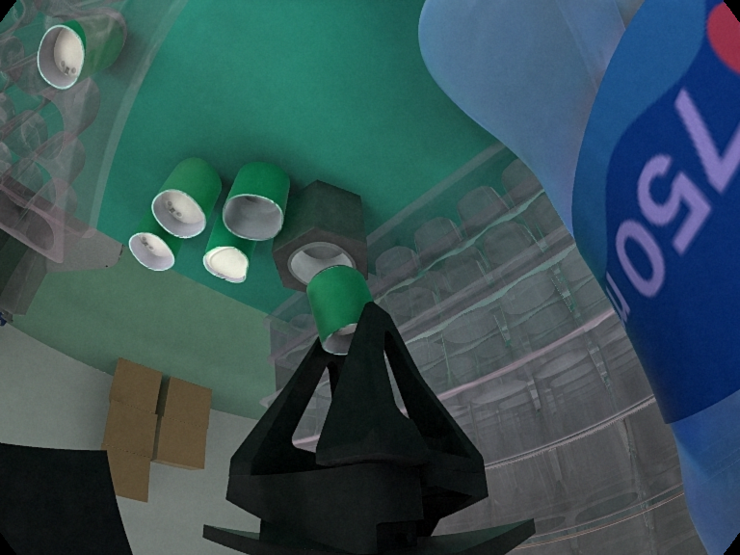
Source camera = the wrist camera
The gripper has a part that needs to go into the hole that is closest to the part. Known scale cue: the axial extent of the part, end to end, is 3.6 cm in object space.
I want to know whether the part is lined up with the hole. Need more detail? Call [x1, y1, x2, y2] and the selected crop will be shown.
[250, 210, 420, 380]
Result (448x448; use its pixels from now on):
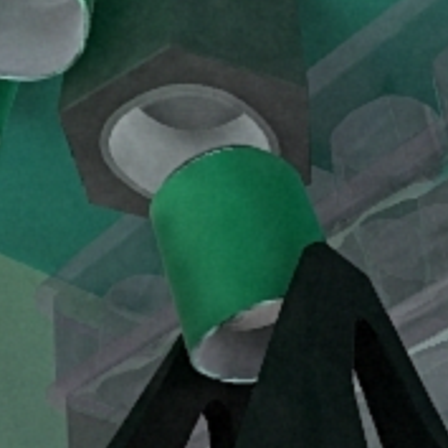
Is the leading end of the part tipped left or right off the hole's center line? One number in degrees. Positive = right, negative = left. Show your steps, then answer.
Leading end at x=221, y=183
30 mm back along its center line: x=267, y=315
If it were straight, that would be at x=227, y=317
The difference has a component of 40.3 px right
At about 5.73 px/mm, that's 40.3 / 5.73 = 7.0 mm
Its tail end leans asin(7.0 / 30) = 13° that way, so its leading end points left
Answer: -13
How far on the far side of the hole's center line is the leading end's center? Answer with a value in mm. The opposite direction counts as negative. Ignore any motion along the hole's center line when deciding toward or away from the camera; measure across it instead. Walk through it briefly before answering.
Leading end at x=221, y=183, hole at x=190, y=151
Gap along the axis ≈ 7.7 mm
Pushed straight in, it lands at x=220, y=154
Its miss has a component of 3.3 px away from the camera
Scale that way ≈ 3.37 px/mm
Offset = 3.3 / 3.37 = 1.0 mm
Answer: 1.0
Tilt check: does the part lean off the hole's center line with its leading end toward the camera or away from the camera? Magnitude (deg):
toward, 2°
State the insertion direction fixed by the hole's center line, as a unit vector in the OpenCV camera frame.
[-0.10, -0.76, 0.64]
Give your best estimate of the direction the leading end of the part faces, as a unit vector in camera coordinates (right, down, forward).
[-0.33, -0.76, 0.56]
